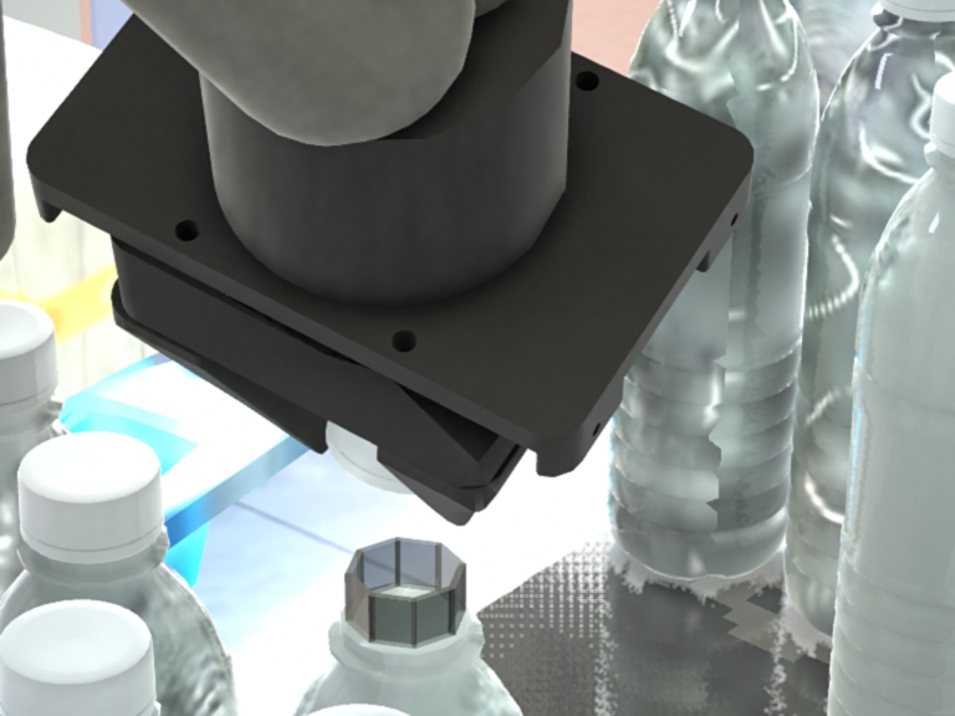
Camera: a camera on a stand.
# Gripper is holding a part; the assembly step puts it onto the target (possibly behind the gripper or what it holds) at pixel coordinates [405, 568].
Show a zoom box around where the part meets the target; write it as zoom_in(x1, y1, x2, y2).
zoom_in(310, 360, 610, 660)
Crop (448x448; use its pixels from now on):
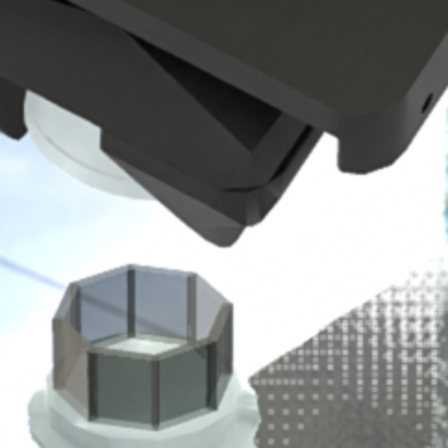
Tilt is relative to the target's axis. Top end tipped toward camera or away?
toward
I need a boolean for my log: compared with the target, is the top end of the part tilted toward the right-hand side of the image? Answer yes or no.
yes
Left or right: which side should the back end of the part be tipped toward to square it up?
Left
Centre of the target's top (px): (143, 311)
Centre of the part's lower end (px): (136, 127)
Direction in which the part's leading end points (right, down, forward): [-0.18, 0.78, 0.60]
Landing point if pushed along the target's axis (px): (136, 317)
